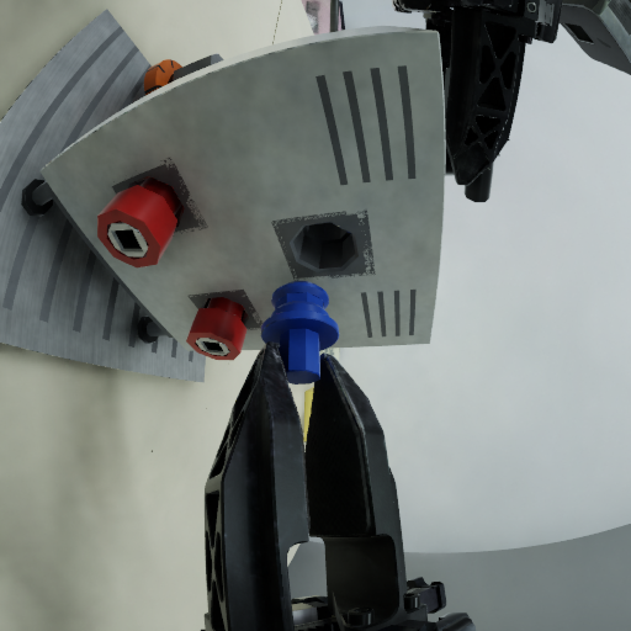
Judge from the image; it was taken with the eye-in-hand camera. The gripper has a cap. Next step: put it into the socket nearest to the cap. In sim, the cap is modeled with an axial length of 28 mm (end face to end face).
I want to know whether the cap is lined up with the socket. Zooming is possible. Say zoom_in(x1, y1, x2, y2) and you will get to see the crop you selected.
zoom_in(180, 180, 440, 440)
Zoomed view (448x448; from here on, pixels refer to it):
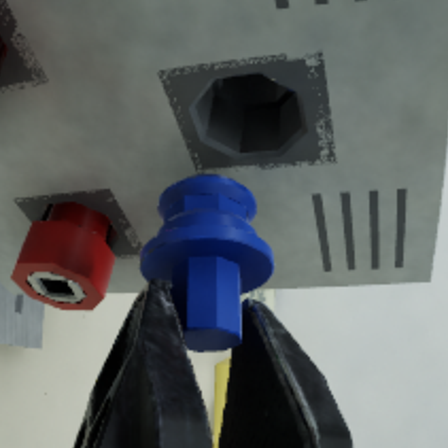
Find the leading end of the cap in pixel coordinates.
(207, 197)
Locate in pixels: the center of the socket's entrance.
(248, 117)
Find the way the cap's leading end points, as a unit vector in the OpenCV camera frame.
[-0.02, -0.85, 0.52]
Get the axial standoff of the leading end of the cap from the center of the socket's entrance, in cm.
1.10
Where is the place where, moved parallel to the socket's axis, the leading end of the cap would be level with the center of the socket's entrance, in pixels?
(214, 155)
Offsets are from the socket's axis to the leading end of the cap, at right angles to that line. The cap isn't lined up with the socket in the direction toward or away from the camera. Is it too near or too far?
Too far
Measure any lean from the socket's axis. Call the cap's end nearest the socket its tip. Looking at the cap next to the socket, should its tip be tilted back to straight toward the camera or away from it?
Its tip should be tilted back away from the camera.
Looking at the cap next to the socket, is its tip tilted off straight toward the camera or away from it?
Its tip is tilted off toward the camera.
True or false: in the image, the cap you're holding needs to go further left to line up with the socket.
False
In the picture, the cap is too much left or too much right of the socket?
Too much left
